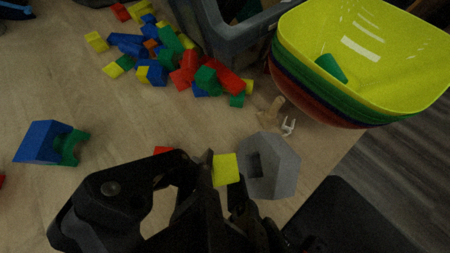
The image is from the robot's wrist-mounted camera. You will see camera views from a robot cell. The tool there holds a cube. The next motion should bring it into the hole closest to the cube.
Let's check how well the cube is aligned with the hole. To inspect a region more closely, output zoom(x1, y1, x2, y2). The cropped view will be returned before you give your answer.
zoom(190, 130, 290, 230)
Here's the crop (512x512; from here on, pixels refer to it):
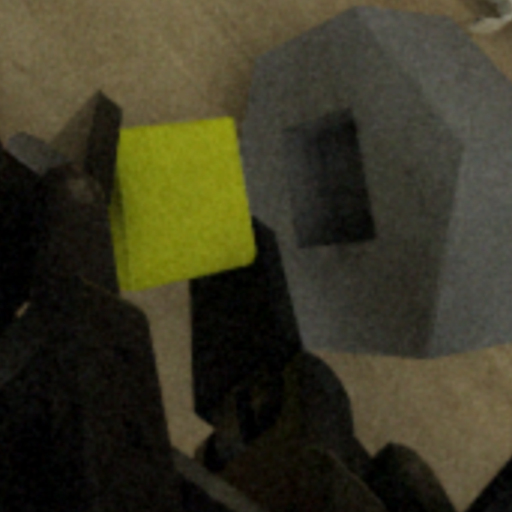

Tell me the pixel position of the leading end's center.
[211, 191]

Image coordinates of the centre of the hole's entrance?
[323, 179]

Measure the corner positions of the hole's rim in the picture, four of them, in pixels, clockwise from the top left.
[279, 130], [351, 105], [376, 239], [296, 248]

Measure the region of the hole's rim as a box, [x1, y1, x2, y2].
[279, 105, 376, 248]

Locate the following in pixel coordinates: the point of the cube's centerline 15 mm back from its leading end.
[153, 201]

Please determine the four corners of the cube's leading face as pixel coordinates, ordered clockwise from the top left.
[172, 133], [234, 116], [259, 263], [190, 260]

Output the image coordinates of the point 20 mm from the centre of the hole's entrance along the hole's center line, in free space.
[258, 181]

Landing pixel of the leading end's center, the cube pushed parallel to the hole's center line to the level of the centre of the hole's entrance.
[324, 187]

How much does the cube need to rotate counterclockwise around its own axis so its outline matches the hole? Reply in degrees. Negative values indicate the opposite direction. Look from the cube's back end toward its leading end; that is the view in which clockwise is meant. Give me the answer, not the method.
+4

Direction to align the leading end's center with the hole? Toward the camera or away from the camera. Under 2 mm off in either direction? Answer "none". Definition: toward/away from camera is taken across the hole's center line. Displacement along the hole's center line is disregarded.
none

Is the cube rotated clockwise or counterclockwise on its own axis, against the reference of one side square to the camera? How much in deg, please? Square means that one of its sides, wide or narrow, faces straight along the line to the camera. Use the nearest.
1° clockwise
